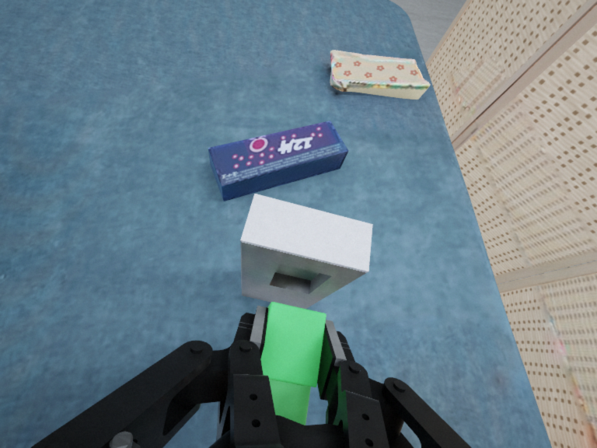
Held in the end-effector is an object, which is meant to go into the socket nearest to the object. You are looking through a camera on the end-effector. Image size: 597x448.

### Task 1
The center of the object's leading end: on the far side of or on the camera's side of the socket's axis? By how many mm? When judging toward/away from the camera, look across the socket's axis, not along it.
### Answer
Unclear from this view: probably between 14 mm to the camera's side and 2 mm to the camera's side. I'd look again from closer, or from another side.
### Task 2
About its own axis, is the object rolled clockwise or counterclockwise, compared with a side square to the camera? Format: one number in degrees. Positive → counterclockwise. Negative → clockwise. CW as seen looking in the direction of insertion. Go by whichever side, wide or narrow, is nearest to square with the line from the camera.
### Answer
-8
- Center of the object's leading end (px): x=289, y=313
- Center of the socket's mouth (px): x=296, y=281
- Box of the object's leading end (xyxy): [262, 300, 327, 322]
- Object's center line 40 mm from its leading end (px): x=276, y=384
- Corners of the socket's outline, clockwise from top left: x=278, y=263, x=332, y=276, x=308, y=294, x=269, y=285
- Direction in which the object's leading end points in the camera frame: [0.18, -0.88, 0.43]
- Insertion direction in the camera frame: [0.19, -0.89, 0.43]
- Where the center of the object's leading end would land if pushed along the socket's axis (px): x=296, y=279
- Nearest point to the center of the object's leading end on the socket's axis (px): x=289, y=314
